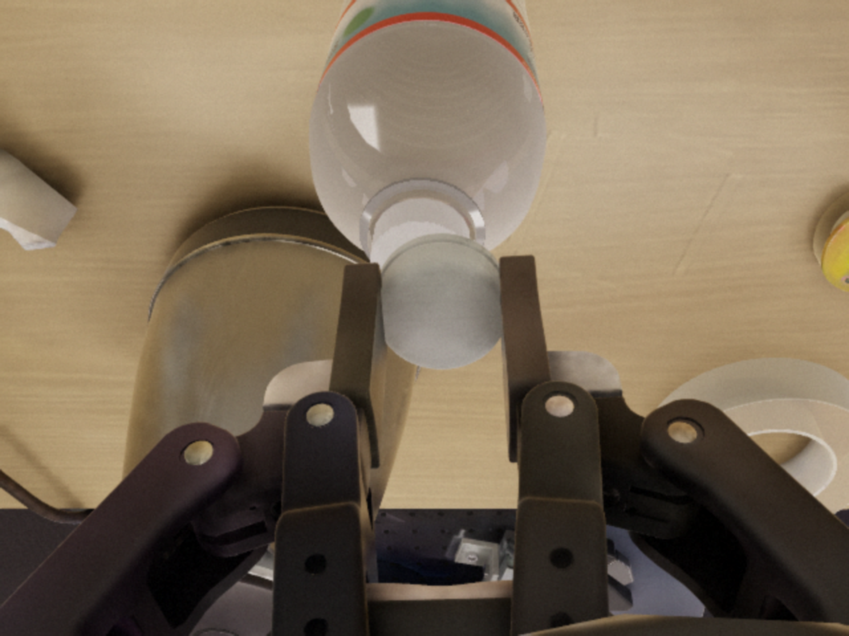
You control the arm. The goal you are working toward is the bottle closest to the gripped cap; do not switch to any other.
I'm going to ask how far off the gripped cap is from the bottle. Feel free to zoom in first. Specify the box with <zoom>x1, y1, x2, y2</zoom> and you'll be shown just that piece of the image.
<zoom>320, 140, 560, 380</zoom>
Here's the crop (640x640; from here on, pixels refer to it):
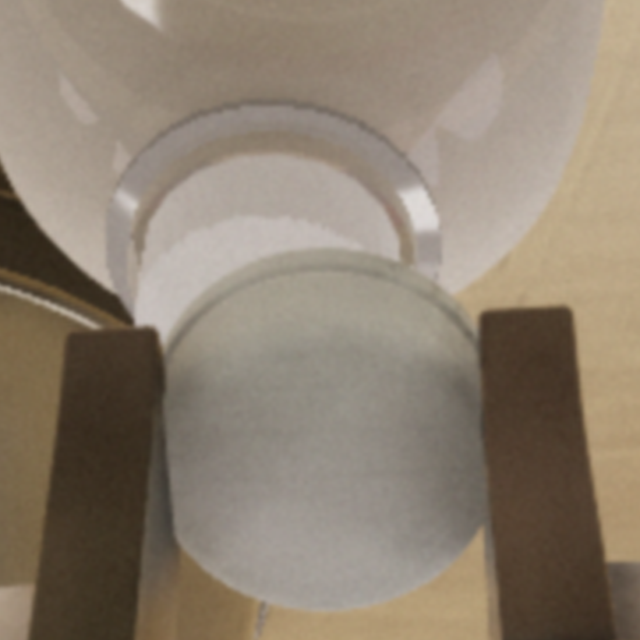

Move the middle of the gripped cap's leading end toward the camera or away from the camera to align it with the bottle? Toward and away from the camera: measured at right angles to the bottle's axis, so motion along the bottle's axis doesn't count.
Toward

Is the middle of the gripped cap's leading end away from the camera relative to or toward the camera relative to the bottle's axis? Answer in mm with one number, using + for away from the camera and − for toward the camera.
2.8

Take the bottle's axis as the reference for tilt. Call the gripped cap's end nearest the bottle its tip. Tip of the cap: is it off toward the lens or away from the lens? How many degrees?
Away from the lens, 9°

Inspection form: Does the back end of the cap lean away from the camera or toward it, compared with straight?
The back end leans 9° toward the camera.

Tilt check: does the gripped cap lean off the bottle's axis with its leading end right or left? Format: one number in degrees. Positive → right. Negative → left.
0
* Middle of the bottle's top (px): x=268, y=327
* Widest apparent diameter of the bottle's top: 267 px
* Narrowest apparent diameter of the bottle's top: 210 px
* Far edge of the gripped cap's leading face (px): x=317, y=543
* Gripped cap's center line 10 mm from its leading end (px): x=324, y=466
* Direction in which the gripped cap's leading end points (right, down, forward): [0.02, -0.54, 0.84]
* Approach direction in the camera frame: [0.03, -0.66, 0.75]
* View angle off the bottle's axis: 38°
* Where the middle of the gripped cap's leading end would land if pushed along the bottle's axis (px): x=326, y=356
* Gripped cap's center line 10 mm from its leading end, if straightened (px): x=322, y=482
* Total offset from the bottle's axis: 5.7 mm
